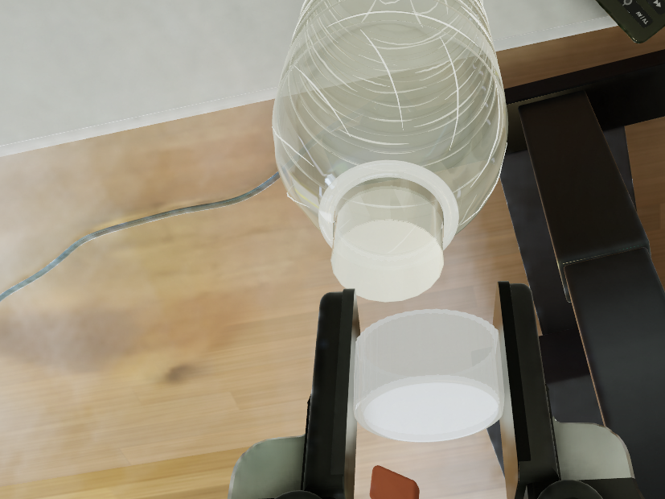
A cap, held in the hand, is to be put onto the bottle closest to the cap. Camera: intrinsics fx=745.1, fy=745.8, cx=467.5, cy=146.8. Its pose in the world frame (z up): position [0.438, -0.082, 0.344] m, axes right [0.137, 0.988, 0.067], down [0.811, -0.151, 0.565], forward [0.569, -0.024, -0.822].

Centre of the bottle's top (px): [387, 262]
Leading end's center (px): [428, 347]
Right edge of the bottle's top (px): [444, 261]
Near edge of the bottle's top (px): [386, 219]
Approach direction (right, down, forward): [-0.07, -0.57, 0.82]
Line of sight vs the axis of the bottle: 43°
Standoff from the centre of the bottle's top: 19 mm
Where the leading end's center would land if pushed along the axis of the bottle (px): [426, 278]

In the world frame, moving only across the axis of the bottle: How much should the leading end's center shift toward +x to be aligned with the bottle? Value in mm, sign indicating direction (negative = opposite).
-6

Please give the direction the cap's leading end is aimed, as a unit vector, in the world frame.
[-0.21, 0.03, -0.98]

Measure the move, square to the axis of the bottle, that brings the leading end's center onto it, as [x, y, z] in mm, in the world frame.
[-6.3, -7.3, 0.0]

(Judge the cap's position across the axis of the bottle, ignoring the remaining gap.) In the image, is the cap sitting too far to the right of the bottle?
Yes

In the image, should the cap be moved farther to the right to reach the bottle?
No

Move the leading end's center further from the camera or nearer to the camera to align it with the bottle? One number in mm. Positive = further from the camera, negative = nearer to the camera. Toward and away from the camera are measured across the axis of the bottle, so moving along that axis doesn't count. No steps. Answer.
-5

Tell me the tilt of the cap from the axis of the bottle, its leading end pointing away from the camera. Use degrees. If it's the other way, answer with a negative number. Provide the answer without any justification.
-12

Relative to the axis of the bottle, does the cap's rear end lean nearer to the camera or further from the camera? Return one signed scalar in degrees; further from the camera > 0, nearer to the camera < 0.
12

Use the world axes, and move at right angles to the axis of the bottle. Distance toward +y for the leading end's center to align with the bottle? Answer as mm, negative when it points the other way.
-7
